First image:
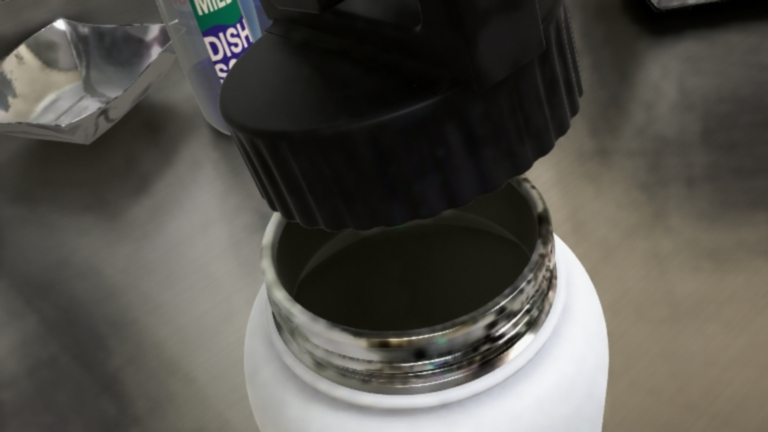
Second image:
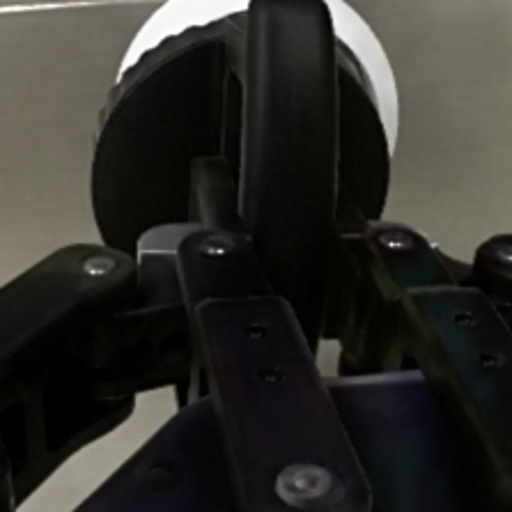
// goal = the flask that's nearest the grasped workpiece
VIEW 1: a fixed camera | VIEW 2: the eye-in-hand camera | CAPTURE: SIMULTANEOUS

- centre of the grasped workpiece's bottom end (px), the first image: [414, 123]
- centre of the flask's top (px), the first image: [402, 224]
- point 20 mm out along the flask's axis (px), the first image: [389, 149]
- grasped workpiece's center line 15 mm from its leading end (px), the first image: [390, 60]
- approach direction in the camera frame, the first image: [0.14, 0.74, 0.65]
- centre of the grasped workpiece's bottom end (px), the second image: [231, 157]
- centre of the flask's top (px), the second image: [266, 129]
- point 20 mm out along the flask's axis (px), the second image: [273, 138]
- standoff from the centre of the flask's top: 18.7 mm
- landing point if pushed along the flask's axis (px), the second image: [228, 147]
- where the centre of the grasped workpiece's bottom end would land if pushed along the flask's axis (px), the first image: [423, 192]
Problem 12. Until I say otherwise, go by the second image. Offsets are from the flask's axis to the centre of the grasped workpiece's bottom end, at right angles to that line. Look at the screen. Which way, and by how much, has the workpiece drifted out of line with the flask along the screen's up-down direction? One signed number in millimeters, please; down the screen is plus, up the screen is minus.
+4.9 mm
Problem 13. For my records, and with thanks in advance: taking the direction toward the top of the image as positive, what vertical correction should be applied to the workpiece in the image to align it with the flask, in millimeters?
+4.9 mm
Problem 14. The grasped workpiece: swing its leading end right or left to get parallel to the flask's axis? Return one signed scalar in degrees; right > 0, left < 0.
7
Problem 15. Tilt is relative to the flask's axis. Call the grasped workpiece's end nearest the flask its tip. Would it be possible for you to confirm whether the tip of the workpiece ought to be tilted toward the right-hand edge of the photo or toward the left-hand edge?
It ought to be tilted toward the right-hand edge.
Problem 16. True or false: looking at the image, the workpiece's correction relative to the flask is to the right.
True
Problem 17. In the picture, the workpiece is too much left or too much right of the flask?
Too much left
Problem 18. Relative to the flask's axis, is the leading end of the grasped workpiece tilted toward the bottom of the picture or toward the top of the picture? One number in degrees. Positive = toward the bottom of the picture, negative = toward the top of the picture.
-9
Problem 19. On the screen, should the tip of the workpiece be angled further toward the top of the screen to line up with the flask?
No
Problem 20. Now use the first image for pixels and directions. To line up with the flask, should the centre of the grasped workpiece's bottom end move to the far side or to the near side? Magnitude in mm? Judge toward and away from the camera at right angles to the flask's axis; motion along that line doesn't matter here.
9.6 mm to the near side
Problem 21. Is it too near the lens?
No
